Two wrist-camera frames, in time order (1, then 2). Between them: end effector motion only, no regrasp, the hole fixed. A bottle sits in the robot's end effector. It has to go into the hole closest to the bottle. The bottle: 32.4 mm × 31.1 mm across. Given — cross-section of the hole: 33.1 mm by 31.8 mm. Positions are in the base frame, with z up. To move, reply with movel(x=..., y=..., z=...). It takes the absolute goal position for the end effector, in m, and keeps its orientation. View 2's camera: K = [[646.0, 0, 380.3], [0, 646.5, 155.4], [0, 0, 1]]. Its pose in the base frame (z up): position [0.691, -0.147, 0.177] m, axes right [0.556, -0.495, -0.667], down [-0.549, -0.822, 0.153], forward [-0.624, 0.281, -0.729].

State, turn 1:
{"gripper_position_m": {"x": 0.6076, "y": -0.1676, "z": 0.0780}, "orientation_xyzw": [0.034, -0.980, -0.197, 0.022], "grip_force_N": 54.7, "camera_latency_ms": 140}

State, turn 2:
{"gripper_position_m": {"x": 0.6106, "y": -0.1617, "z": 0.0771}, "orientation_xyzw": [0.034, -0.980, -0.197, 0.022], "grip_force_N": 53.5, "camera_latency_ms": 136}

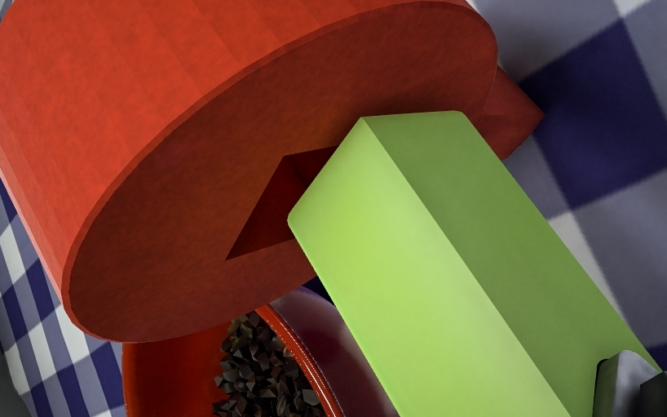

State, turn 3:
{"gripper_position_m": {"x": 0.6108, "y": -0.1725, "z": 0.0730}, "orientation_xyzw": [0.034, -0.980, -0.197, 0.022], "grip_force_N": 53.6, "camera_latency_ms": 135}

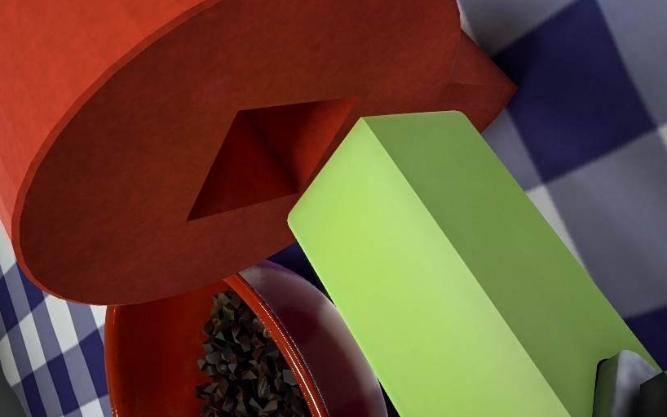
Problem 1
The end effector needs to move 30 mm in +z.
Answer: movel(x=0.6108, y=-0.1725, z=0.1030)
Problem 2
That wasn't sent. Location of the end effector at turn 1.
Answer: {"x": 0.6076, "y": -0.1676, "z": 0.0780}
